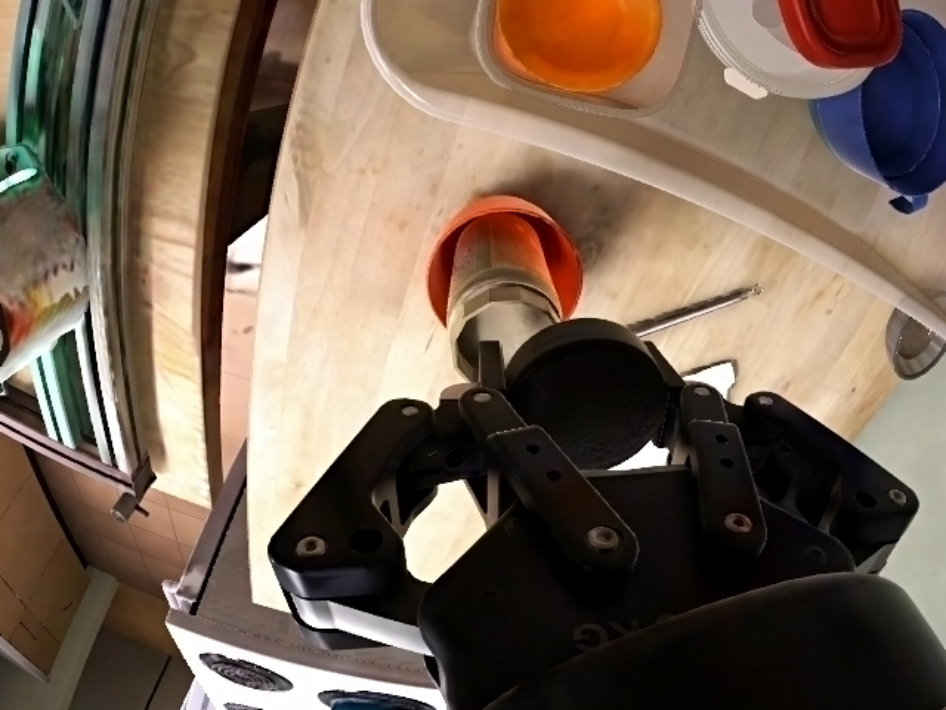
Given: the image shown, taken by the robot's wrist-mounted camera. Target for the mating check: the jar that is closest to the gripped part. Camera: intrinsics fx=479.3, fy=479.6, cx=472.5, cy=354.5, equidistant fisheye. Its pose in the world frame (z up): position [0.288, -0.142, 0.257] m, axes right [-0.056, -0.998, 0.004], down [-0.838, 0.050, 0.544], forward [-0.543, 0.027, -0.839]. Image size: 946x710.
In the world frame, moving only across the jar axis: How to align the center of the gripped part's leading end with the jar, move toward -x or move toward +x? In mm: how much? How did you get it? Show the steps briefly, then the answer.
Move to the right ≈ -20.7 mm, along [0.19, -0.98, 0.00]
Move away from the viewer ≈ 1.8 mm, along [-0.98, -0.19, 0.00]
x: -20.7 × 0.19 + 1.8 × -0.98 = -5.7 mm
=> -x, 5.7 mm

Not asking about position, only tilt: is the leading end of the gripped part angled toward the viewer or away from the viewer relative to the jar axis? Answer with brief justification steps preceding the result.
If it were straight, the gripped part would be seen about 39° from end-on
It's seen about 35° from end-on
Its rear end leans 39 - 35 = 4° toward the viewer, so its leading end points away from the viewer
=> away

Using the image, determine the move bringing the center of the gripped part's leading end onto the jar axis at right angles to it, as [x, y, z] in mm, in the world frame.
[-5.8, 19.9, 0.0]

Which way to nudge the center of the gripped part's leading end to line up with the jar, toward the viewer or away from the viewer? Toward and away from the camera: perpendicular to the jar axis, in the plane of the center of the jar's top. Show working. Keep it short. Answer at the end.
Leading end at (578, 387), jar at (508, 351)
Gap along the axis ≈ 31.7 mm
Pushed straight on, it lands at (562, 335)
Its miss has a component of 4.1 px toward the viewer
Scale that way ≈ 2.31 px/mm
Offset = 4.1 / 2.31 = 1.8 mm
=> away

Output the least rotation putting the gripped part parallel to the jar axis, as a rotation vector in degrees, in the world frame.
[0, -4, 0]

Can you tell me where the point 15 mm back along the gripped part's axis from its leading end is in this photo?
(588, 416)

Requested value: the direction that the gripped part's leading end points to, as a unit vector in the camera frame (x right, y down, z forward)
[0.00, -0.48, 0.88]

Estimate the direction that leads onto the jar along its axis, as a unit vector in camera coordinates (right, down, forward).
[0.00, -0.54, 0.84]

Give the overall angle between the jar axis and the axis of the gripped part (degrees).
4°
